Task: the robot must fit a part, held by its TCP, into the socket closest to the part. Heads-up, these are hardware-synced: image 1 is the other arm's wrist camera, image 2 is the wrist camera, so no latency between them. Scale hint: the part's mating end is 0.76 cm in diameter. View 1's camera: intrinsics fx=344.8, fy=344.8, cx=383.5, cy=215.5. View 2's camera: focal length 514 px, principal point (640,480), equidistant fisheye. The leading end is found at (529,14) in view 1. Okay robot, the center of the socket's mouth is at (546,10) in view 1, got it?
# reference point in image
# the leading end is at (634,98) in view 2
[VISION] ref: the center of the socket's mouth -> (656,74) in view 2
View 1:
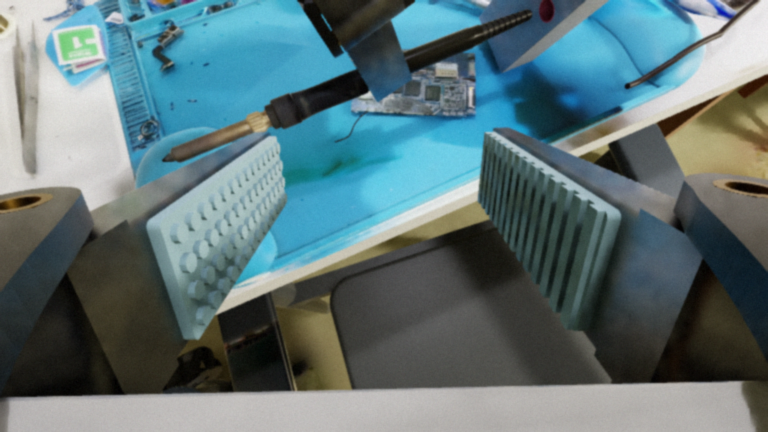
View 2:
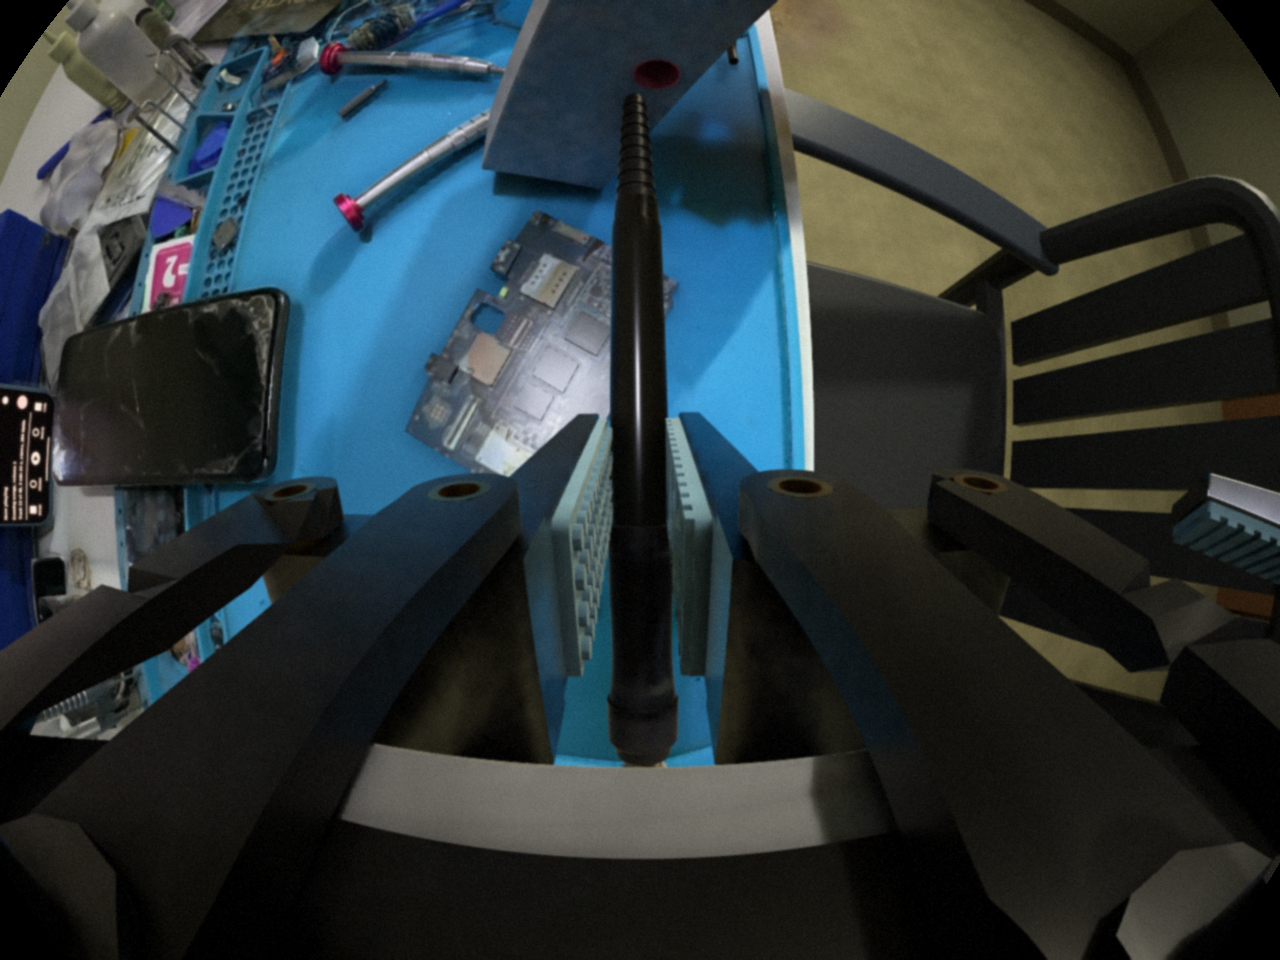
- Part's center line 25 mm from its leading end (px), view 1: (494,28)
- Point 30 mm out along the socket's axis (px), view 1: (503,27)
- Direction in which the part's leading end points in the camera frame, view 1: [0.90, -0.42, 0.13]
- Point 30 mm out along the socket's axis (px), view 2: (659,155)
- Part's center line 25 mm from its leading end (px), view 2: (635,168)
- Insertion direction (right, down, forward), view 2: [0.00, -1.00, 0.00]
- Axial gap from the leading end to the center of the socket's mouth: 6.4 mm
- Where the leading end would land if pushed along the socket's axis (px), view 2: (634,83)
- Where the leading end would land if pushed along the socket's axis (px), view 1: (538,10)

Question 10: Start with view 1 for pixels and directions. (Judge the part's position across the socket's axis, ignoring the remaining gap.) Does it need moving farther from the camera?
No.

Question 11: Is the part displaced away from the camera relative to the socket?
Yes

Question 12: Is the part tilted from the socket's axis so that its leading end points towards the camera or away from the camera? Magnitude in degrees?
0°

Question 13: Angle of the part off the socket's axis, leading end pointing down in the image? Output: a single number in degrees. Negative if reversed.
-1

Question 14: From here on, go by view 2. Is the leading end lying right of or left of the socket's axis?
Left
